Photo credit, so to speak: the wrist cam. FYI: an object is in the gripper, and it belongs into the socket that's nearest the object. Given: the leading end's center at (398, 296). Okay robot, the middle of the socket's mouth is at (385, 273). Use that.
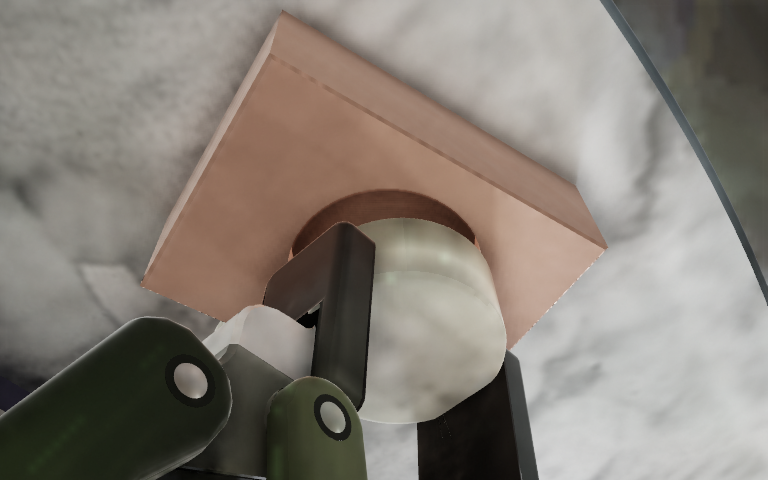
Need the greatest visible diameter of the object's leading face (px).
190
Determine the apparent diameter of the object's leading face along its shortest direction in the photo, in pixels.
147
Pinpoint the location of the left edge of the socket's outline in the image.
(288, 280)
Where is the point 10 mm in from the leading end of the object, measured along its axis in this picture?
(401, 331)
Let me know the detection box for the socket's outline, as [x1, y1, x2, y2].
[287, 189, 481, 346]
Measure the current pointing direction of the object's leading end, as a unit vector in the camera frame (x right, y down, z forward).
[-0.04, -0.57, 0.82]
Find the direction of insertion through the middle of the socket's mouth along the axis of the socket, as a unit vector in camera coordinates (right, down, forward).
[-0.04, -0.55, 0.83]
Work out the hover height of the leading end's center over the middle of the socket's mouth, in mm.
1.9
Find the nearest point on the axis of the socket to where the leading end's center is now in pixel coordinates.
(385, 279)
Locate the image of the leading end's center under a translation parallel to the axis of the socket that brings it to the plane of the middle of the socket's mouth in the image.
(398, 290)
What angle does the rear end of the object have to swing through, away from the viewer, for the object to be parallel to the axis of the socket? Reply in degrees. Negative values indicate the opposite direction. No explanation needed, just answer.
-1
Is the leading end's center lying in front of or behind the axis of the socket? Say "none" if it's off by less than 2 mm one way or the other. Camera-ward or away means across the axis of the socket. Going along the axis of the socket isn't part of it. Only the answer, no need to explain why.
Behind
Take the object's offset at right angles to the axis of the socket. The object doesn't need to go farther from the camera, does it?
No, it doesn't.
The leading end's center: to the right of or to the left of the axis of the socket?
Right
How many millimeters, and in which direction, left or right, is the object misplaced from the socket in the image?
2.2 mm, right
